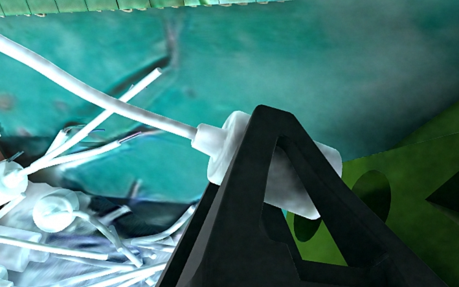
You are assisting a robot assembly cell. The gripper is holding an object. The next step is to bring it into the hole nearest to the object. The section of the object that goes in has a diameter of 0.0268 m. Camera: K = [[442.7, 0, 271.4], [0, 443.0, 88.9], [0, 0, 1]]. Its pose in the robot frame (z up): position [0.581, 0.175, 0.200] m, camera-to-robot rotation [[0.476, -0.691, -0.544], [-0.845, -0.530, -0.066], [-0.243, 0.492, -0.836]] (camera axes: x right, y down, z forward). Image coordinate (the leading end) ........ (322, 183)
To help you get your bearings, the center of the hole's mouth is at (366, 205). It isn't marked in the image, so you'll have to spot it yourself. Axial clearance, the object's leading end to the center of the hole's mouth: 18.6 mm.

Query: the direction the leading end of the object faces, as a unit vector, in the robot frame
[0.02, -0.97, -0.23]

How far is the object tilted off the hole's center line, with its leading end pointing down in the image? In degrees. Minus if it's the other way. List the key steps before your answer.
Leading end at (322, 183)
50 mm back along its center line: (196, 134)
If it were straight, that would be at (196, 139)
The difference has a component of 4.3 px up in the image
At about 3.0 px/mm, that's 4.3 / 3.0 = 1.4 mm
Its rear end leans asin(1.4 / 50) = 2° that way, so its leading end points down in the image
So: +2

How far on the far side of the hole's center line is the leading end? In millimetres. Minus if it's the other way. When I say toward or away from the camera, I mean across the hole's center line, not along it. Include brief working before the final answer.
Leading end at (322, 183), hole at (366, 205)
Gap along the axis ≈ 18.6 mm
Pushed straight in, it lands at (363, 198)
Its miss has a component of 4.9 px farther from the camera
Scale that way ≈ 1.53 px/mm
Offset = 4.9 / 1.53 = 3.2 mm
So: +3.2

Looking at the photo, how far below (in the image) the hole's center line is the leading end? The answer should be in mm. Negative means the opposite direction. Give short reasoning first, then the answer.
Leading end at (322, 183), hole at (366, 205)
Gap along the axis ≈ 18.6 mm
Pushed straight in, it lands at (363, 198)
Its miss has a component of 6.1 px up in the image
Scale that way ≈ 2.69 px/mm
Offset = 6.1 / 2.69 = 2.3 mm
So: -2.3

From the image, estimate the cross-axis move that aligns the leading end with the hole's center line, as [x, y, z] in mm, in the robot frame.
[0.7, -1.1, 3.7]

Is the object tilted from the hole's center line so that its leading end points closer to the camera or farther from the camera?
Closer

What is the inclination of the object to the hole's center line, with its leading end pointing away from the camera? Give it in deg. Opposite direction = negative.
-4
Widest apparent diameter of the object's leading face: 74 px
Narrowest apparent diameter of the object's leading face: 31 px
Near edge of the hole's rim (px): (388, 213)
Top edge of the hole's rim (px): (377, 169)
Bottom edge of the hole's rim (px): (355, 242)
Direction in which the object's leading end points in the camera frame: [0.89, 0.39, 0.25]
